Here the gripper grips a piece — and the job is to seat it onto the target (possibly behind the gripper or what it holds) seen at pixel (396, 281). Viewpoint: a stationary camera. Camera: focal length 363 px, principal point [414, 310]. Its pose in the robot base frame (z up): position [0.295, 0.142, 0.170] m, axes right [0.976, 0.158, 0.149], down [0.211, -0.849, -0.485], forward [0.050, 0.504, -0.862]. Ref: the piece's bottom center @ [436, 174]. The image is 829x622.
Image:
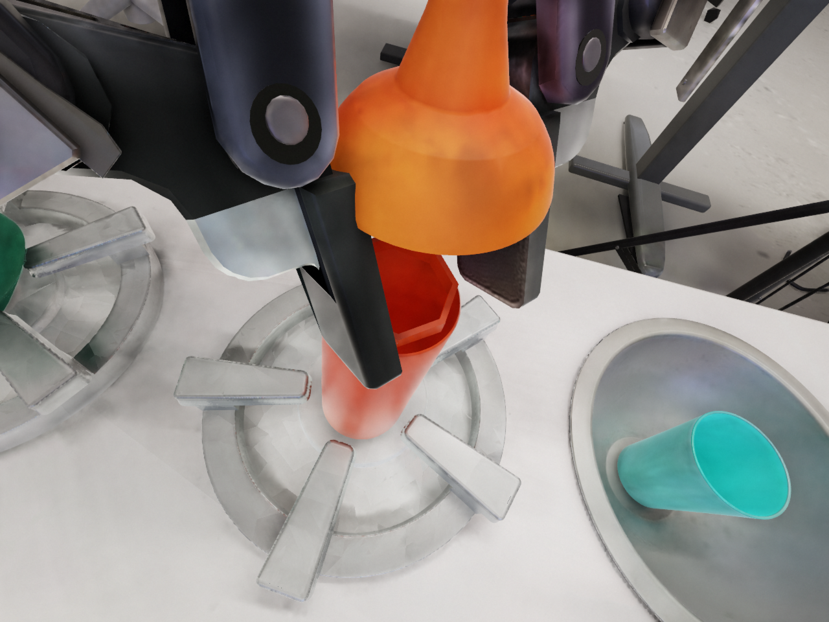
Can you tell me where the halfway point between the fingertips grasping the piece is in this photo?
[433, 319]

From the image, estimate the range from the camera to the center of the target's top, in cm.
8.5 cm

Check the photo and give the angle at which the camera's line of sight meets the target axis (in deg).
34°

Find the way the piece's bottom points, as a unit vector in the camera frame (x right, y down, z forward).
[-0.08, 0.56, 0.82]

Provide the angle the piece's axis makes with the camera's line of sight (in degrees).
55°

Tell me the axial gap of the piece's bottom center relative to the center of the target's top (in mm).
32.1 mm

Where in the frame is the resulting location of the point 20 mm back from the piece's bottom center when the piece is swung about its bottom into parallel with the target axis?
[474, 25]

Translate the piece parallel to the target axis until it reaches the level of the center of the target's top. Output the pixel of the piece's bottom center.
[408, 286]

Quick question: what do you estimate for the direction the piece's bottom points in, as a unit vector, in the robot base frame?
[0.09, -0.08, -0.99]

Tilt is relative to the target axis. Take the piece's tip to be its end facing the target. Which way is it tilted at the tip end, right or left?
right

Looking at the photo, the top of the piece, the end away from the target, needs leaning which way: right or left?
right

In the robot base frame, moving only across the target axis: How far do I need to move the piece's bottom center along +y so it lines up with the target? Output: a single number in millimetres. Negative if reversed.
+0.7

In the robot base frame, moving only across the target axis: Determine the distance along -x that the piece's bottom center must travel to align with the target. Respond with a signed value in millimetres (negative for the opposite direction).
+3.0

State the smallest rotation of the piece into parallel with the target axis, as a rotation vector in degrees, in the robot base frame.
[4, 5, 0]

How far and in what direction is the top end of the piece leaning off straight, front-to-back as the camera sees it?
4° away from the camera

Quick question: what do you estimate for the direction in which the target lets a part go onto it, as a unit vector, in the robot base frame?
[0.00, 0.00, -1.00]
